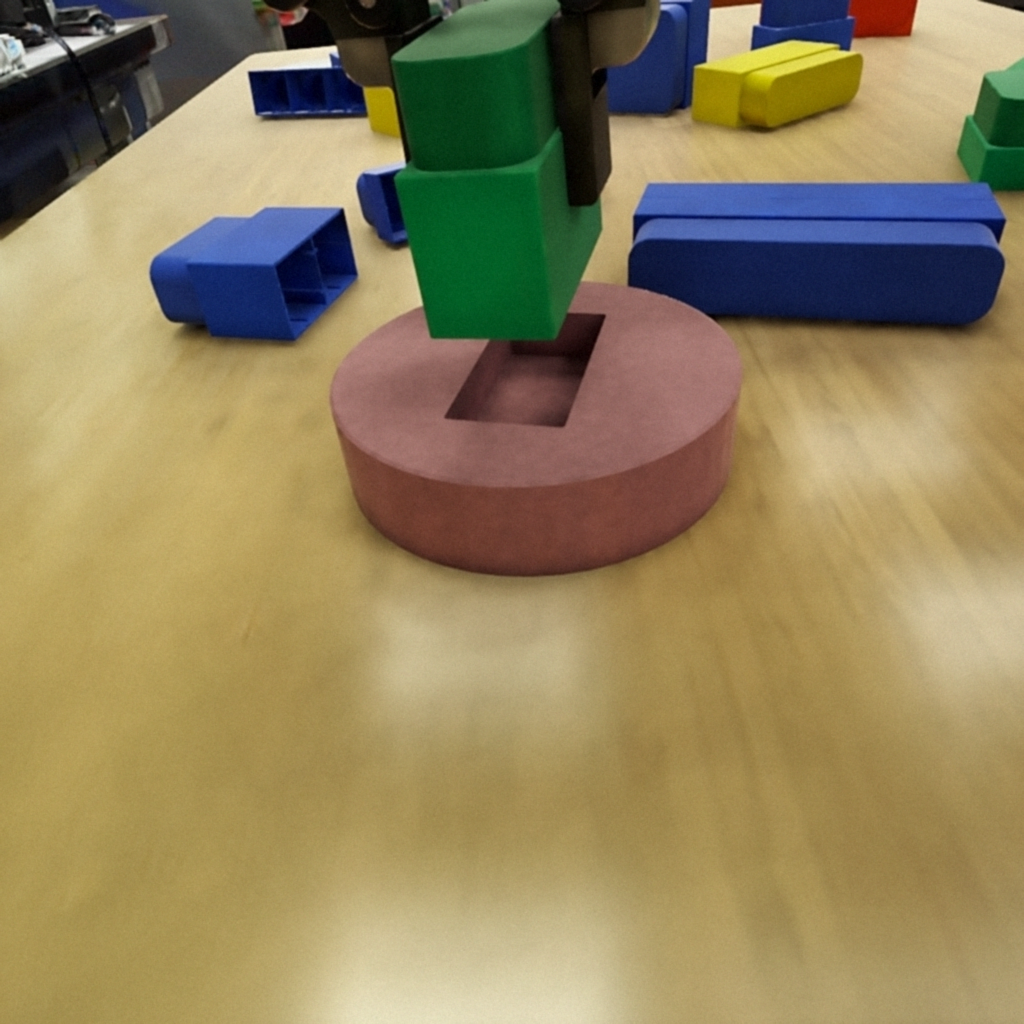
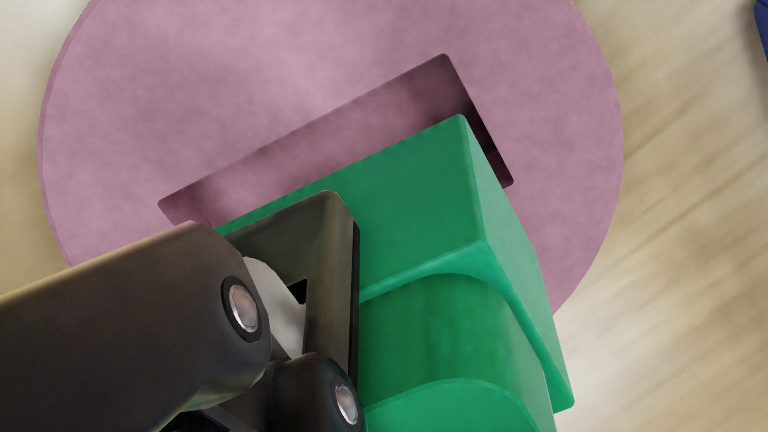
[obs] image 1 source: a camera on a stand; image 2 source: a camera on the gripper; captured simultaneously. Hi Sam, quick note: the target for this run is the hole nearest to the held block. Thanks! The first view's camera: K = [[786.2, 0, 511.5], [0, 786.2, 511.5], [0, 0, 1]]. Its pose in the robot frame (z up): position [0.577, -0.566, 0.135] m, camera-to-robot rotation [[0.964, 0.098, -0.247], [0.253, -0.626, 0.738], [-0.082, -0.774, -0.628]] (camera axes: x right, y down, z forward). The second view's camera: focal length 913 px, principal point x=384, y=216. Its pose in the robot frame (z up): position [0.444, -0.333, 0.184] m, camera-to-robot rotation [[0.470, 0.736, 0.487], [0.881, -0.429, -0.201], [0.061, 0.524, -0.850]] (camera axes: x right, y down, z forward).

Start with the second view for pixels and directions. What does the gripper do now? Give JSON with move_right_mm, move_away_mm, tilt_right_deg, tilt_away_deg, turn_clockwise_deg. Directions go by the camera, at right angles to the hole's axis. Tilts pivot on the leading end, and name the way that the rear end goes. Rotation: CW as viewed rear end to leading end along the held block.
{"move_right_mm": 0.4, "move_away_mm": 0.4, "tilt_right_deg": 3, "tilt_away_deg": 1, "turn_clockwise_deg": 0}
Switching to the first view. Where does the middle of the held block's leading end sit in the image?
x=523, y=279
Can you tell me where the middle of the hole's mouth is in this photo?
x=532, y=361
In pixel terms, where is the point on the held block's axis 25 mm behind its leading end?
x=510, y=181
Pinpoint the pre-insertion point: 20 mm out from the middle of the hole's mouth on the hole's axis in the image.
x=527, y=294
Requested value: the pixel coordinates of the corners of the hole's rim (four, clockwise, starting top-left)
x=506, y=310, x=606, y=314, x=564, y=427, x=442, y=418
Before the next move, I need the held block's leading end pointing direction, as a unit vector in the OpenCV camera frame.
[0.14, 0.75, 0.65]
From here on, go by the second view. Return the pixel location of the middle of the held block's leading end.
x=336, y=260
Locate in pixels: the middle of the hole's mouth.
x=336, y=192
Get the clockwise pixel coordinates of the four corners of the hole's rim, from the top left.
x=154, y=202, x=445, y=51, x=515, y=183, x=243, y=313
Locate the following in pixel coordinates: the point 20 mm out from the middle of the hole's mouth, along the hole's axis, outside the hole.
x=338, y=249
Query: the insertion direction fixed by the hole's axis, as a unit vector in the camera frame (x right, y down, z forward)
[-0.06, -0.52, 0.85]
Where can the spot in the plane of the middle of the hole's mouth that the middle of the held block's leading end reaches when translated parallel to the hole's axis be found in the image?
x=334, y=191
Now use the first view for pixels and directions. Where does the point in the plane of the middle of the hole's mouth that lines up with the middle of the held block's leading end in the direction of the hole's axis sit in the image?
x=530, y=362
